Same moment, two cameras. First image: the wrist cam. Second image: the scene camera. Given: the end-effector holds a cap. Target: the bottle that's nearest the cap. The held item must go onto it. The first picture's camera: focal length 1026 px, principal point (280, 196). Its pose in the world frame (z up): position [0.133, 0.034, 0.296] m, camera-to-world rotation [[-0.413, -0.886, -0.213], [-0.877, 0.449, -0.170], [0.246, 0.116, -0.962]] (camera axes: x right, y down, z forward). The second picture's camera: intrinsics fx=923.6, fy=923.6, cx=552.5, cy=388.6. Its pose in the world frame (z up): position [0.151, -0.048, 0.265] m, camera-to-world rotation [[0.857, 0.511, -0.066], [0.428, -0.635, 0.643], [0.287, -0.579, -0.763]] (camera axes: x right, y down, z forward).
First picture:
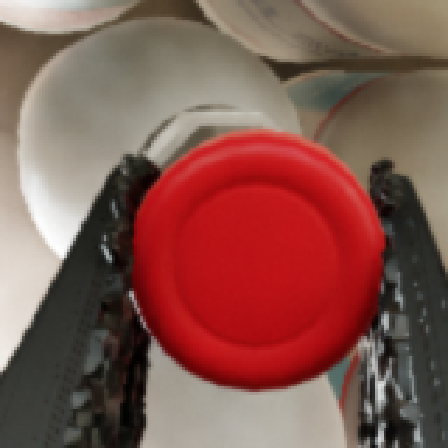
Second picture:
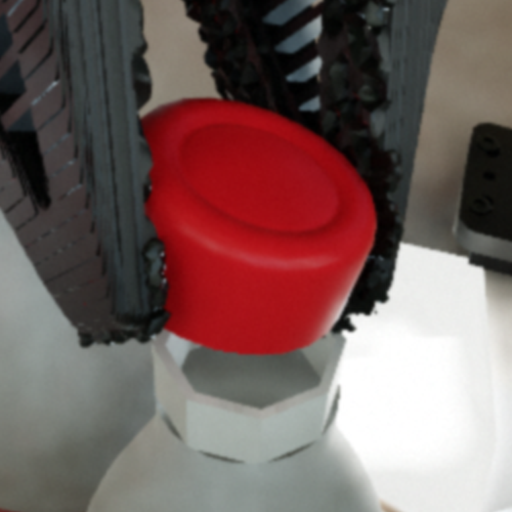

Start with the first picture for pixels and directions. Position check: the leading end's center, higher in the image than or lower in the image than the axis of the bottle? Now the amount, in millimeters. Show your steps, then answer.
Leading end at (259, 248), bottle at (231, 200)
Gap along the axis ≈ 10.8 mm
Pushed straight on, it lands at (241, 235)
Its miss has a component of 35.7 px down in the image
Scale that way ≈ 7.52 px/mm
Offset = 35.7 / 7.52 = 4.7 mm
Answer: lower, 4.7 mm
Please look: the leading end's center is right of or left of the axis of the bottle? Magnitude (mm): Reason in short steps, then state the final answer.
Leading end at (259, 248), bottle at (231, 200)
Gap along the axis ≈ 10.8 mm
Pushed straight on, it lands at (241, 235)
Its miss has a component of 9.8 px right
Scale that way ≈ 7.44 px/mm
Offset = 9.8 / 7.44 = 1.3 mm
Answer: right, 1.3 mm
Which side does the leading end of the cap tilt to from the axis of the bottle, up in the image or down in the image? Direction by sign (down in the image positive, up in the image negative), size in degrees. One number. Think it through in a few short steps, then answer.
Leading end at (259, 248)
10 mm back along its center line: (257, 261)
If it were straight, that would be at (279, 263)
The difference has a component of 2.9 px up in the image
At about 8.75 px/mm, that's 2.9 / 8.75 = 0.3 mm
Its back end leans asin(0.3 / 10) = 2° that way, so its leading end points down in the image
Answer: 2
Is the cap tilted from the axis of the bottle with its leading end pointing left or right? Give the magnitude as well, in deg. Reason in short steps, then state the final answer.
Leading end at (259, 248)
10 mm back along its center line: (257, 261)
If it were straight, that would be at (279, 263)
The difference has a component of 21.6 px left
At about 8.65 px/mm, that's 21.6 / 8.65 = 2.5 mm
Its back end leans asin(2.5 / 10) = 14° that way, so its leading end points right
Answer: right, 14°
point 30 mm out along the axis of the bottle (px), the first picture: (289, 235)
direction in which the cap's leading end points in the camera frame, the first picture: [0.00, -0.09, 1.00]
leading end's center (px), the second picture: (227, 264)
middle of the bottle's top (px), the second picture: (253, 342)
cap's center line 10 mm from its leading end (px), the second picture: (251, 202)
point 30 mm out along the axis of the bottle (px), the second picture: (264, 167)
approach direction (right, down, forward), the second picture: [-0.29, 0.58, 0.76]
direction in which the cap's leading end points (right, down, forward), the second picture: [-0.49, 0.63, 0.61]
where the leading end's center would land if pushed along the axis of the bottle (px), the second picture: (226, 319)
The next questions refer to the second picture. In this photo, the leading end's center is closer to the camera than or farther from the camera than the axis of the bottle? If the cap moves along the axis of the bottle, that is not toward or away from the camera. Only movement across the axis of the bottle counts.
farther
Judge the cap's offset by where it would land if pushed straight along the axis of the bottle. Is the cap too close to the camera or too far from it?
Too far
